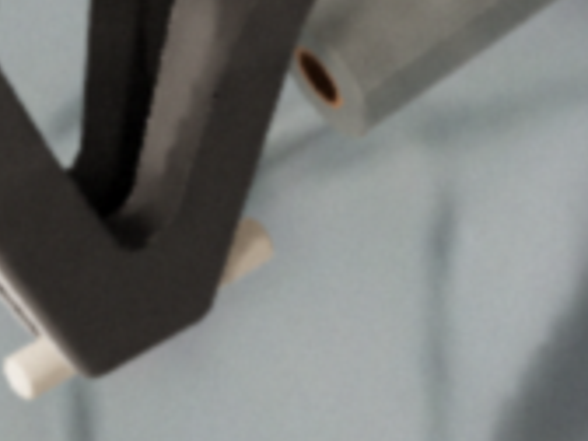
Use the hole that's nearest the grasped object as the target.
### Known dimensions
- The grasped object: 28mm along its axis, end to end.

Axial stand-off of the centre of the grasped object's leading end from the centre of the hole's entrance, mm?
13 mm

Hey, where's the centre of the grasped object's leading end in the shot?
(261, 236)

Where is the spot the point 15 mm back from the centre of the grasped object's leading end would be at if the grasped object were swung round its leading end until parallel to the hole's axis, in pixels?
(134, 325)

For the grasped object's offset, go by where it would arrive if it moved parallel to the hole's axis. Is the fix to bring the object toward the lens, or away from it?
Toward the lens, 3 mm.

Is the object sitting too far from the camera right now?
Yes

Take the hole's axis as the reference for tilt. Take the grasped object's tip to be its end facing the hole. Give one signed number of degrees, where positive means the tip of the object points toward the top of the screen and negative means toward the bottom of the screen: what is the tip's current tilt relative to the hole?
-4

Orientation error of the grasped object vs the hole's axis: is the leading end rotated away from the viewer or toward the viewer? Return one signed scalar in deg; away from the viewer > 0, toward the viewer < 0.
4

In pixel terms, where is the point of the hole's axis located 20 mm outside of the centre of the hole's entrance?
(149, 194)

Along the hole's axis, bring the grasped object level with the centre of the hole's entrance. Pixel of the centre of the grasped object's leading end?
(366, 162)

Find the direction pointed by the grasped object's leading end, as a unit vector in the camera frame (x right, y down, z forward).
[0.80, -0.47, 0.37]

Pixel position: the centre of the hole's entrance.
(318, 77)

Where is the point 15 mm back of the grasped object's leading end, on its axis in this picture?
(131, 313)
